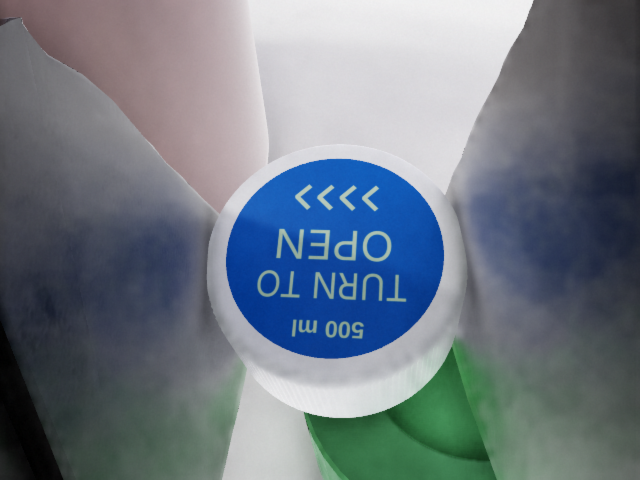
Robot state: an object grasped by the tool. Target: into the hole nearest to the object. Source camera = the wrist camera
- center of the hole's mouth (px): (476, 361)
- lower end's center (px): (343, 302)
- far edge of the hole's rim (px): (465, 281)
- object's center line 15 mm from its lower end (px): (334, 257)
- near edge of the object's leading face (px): (343, 418)
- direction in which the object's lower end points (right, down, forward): [0.09, 0.42, 0.90]
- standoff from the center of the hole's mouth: 17.4 mm
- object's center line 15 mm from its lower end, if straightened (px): (328, 220)
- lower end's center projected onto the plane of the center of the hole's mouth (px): (355, 378)

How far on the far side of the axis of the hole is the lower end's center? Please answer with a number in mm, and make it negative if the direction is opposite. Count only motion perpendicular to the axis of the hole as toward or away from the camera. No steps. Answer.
-2.0

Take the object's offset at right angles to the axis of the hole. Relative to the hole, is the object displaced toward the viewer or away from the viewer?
Toward the viewer

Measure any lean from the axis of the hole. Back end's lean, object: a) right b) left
a

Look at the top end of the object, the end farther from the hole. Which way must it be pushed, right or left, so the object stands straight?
Left

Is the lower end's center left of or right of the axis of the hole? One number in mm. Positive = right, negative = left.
-18.0

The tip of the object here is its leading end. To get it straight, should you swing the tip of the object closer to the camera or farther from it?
closer
